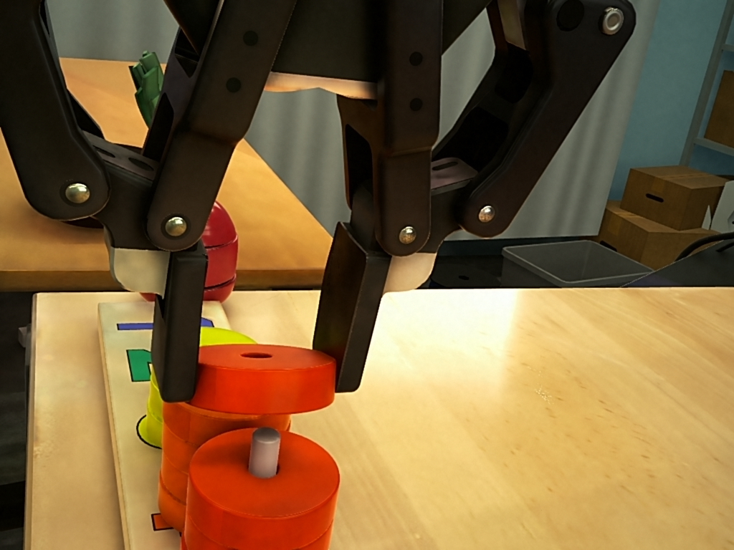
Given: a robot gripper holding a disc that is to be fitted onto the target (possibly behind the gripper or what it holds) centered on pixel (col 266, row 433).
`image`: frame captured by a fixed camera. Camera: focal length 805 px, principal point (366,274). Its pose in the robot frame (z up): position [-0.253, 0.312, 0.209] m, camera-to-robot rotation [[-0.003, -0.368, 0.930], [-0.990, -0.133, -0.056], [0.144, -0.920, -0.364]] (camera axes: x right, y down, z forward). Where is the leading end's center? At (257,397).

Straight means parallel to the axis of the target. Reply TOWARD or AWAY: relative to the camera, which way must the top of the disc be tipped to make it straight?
TOWARD
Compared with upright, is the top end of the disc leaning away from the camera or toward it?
away
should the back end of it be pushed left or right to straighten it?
right
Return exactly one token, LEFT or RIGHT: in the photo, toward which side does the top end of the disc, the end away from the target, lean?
LEFT
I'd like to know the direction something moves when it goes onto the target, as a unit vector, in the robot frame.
[0.00, 0.00, -1.00]
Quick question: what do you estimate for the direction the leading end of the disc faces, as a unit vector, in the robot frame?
[-0.31, -0.08, -0.95]
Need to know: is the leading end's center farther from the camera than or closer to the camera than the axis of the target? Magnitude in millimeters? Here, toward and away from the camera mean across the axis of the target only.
2.5 mm farther
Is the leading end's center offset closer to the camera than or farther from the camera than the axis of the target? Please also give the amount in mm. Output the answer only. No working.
2.5 mm farther
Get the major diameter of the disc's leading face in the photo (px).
157
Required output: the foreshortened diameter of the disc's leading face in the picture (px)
33
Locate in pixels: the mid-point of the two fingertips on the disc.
(254,381)
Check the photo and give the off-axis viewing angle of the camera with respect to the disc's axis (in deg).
78
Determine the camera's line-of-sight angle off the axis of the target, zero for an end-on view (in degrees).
57
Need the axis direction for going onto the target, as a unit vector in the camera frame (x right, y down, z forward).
[-0.14, 0.92, 0.36]
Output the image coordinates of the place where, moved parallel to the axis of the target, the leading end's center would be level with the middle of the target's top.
(253,426)
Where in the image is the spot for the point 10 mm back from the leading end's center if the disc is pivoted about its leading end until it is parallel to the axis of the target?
(261,360)
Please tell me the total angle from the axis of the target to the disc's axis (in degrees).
19
